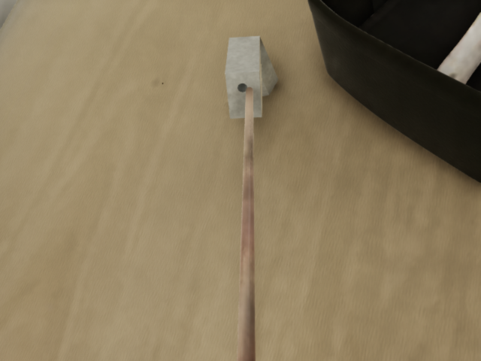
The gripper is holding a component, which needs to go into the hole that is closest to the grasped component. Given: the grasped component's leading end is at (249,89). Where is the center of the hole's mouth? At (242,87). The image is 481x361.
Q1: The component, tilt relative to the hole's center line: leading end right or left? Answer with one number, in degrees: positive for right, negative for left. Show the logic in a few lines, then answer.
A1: Leading end at (249,89)
50 mm back along its center line: (248,154)
If it were straight, that would be at (247,143)
The difference has a component of 1.8 px right
At about 2.14 px/mm, that's 1.8 / 2.14 = 0.8 mm
Its tail end leans asin(0.8 / 50) = 1° that way, so its leading end points left
=> -1

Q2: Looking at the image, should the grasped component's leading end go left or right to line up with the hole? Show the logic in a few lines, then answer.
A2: Leading end at (249,89), hole at (242,87)
Gap along the axis ≈ 0.5 mm
Pushed straight in, it lands at (249,88)
Its miss has a component of 7.1 px right
Scale that way ≈ 1.84 px/mm
Offset = 7.1 / 1.84 = 3.9 mm
=> left

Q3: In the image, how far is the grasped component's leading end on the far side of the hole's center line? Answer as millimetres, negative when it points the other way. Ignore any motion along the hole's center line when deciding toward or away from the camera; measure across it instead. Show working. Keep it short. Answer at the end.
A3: Leading end at (249,89), hole at (242,87)
Gap along the axis ≈ 0.5 mm
Pushed straight in, it lands at (249,88)
Its miss has a component of 0.6 px to the far side
Scale that way ≈ 1.63 px/mm
Offset = 0.6 / 1.63 = 0.4 mm
=> 0.4

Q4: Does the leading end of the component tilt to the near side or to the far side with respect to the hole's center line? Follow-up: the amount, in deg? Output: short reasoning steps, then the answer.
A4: Leading end at (249,89)
50 mm back along its center line: (248,154)
If it were straight, that would be at (247,143)
The difference has a component of 11.6 px to the far side
At about 1.72 px/mm, that's 11.6 / 1.72 = 6.7 mm
Its tail end leans asin(6.7 / 50) = 8° that way, so its leading end points to the near side
=> near side, 8°

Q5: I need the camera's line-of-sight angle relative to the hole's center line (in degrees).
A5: 29°

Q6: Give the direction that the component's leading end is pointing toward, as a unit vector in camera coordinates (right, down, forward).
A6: [0.02, -0.74, 0.67]

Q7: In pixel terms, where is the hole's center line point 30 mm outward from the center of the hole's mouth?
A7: (240,117)
